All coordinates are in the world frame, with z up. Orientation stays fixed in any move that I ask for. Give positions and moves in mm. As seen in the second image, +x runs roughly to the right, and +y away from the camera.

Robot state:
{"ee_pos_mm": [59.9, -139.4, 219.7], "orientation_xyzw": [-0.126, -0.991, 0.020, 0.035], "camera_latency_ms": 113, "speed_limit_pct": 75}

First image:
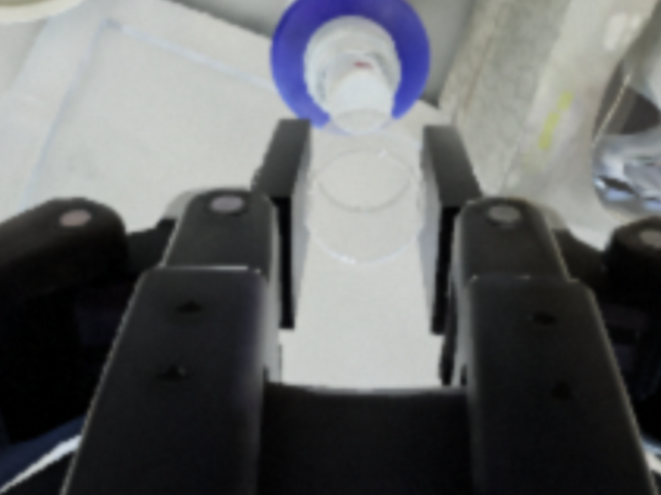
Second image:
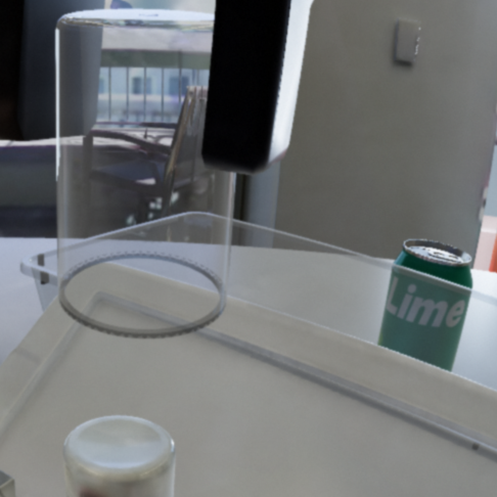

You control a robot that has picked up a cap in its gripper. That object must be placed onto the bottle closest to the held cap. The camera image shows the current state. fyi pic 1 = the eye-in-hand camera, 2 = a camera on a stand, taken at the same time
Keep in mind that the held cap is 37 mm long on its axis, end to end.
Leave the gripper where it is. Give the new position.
[59.9, -139.4, 219.7]

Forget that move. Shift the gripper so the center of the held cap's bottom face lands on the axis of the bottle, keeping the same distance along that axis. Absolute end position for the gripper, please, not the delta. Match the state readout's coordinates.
[57.9, -146.9, 219.7]
